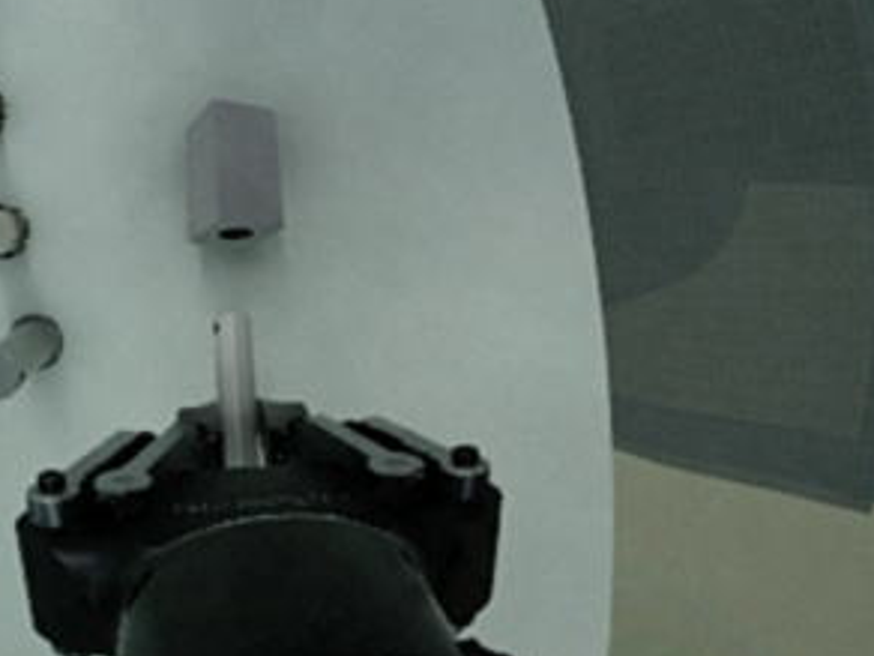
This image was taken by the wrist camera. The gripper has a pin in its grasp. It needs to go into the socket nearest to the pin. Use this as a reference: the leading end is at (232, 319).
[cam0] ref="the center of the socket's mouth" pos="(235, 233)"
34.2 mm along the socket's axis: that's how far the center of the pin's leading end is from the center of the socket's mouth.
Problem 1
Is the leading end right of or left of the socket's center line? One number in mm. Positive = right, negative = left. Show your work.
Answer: Leading end at (232, 319), socket at (235, 233)
Gap along the axis ≈ 34.2 mm
Pushed straight in, it lands at (228, 230)
Its miss has a component of 7.5 px left
Scale that way ≈ 2.63 px/mm
Offset = 7.5 / 2.63 = 2.9 mm
Answer: -2.9
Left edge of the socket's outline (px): (217, 234)
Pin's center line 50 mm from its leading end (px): (240, 456)
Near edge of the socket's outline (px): (235, 228)
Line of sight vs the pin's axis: 69°
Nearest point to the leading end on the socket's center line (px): (240, 321)
